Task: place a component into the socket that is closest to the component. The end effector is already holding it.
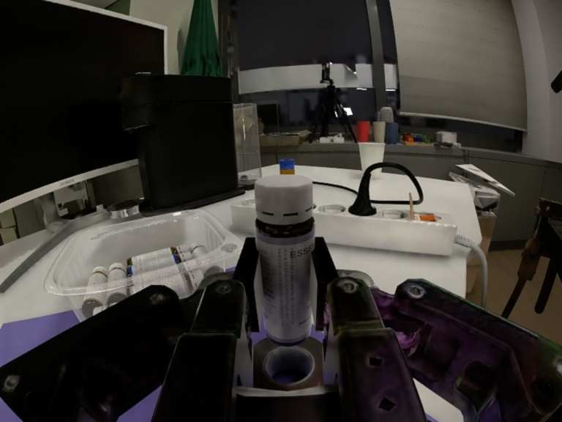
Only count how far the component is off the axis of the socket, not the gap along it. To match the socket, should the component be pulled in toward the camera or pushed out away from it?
Pulled in
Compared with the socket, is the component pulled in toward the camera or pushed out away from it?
Pushed out
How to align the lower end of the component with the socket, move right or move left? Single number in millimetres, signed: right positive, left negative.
0
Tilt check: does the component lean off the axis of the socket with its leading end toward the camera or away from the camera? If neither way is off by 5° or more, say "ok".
ok
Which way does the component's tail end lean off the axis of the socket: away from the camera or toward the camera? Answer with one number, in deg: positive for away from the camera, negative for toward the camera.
-1
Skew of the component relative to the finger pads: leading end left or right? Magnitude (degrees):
0°
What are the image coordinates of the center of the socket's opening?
[289, 364]
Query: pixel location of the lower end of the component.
[287, 330]
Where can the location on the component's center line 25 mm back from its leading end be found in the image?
[286, 293]
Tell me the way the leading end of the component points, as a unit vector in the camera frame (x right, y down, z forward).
[0.03, 0.94, 0.34]
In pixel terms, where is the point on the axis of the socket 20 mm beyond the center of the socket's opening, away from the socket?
[288, 342]
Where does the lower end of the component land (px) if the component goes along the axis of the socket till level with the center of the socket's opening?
[289, 361]
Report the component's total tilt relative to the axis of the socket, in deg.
2
